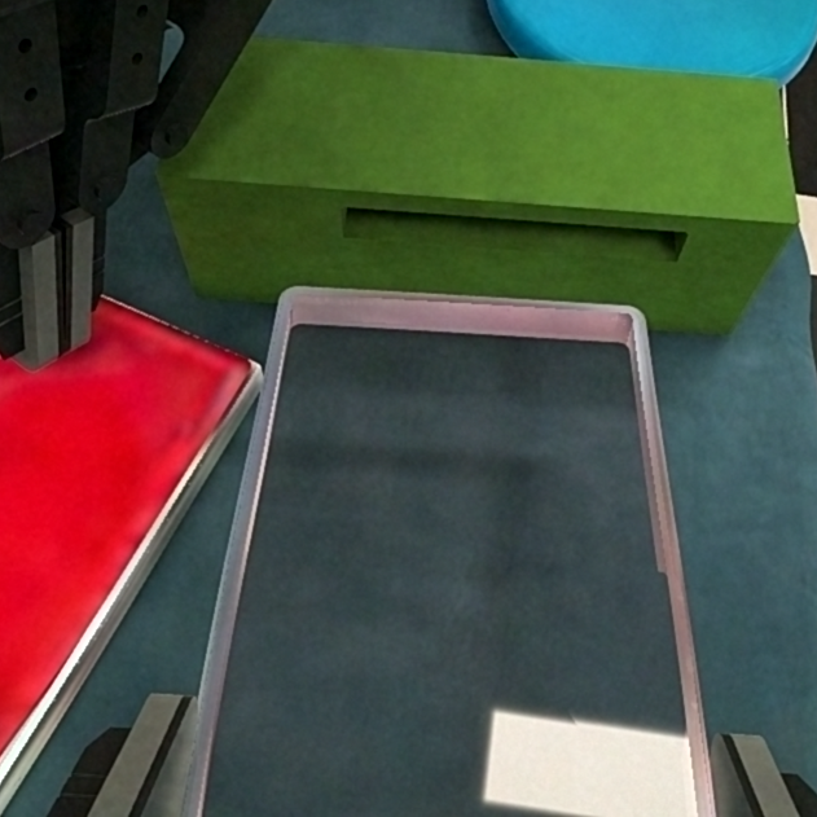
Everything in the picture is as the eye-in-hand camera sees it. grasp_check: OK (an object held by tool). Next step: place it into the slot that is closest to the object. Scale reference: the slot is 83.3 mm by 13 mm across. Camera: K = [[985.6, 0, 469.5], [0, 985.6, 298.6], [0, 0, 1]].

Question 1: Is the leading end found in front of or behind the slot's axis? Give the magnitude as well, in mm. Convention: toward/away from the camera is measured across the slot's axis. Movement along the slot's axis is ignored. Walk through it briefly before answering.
Leading end at [462, 310], slot at [513, 234]
Gap along the axis ≈ 22.1 mm
Pushed straight in, it lands at [466, 231]
Its miss has a component of 1.6 px toward the viewer
Scale that way ≈ 2.38 px/mm
Offset = 1.6 / 2.38 = 0.7 mm
=> In front, 0.7 mm

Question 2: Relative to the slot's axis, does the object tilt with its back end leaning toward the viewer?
Yes

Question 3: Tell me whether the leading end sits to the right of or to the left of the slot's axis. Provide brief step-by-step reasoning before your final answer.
Leading end at [462, 310], slot at [513, 234]
Gap along the axis ≈ 22.1 mm
Pushed straight in, it lands at [466, 231]
Its miss has a component of 47.2 px to the left
Scale that way ≈ 4.13 px/mm
Offset = 47.2 / 4.13 = 11.4 mm
=> Left

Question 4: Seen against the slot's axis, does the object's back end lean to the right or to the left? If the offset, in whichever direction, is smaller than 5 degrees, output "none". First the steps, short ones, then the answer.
Leading end at [462, 310]
50 mm back along its center line: [457, 500]
If it were straight, that would be at [451, 520]
The difference has a component of 6.1 px to the right
At about 4.99 px/mm, that's 6.1 / 4.99 = 1.2 mm
Its back end leans asin(1.2 / 50) = 1° that way, so its leading end points to the left
=> none

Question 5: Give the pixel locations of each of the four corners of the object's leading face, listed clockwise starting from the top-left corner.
[285, 282], [639, 302], [629, 336], [289, 317]

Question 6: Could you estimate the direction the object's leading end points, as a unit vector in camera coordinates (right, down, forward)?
[0.02, -0.74, 0.67]

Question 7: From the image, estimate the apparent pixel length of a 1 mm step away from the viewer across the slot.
2.4

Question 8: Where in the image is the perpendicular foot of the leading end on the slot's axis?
[511, 313]
